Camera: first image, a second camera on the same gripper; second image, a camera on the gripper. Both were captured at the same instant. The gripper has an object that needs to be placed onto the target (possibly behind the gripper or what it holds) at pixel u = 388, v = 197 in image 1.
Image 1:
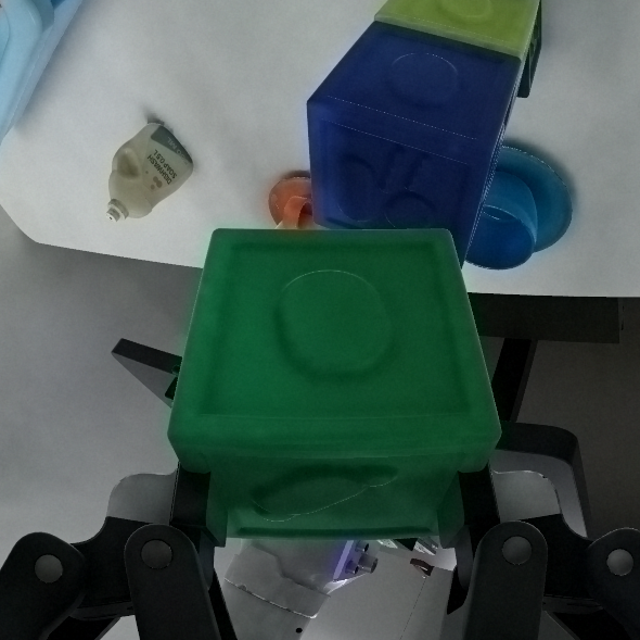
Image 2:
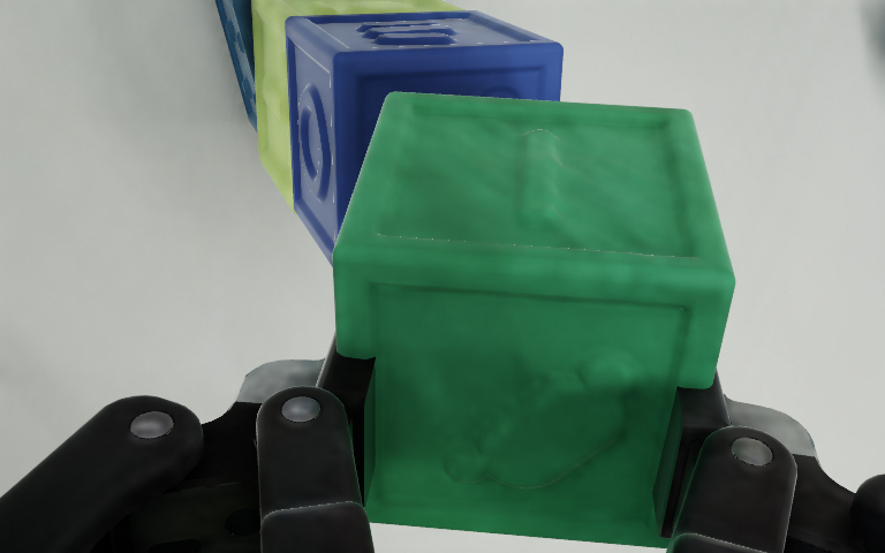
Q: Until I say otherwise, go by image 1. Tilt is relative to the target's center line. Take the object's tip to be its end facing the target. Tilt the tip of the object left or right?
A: Right
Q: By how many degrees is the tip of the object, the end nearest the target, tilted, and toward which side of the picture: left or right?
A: 20.8° to the left
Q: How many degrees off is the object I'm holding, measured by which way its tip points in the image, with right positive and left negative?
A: -20.8°
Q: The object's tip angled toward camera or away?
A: away
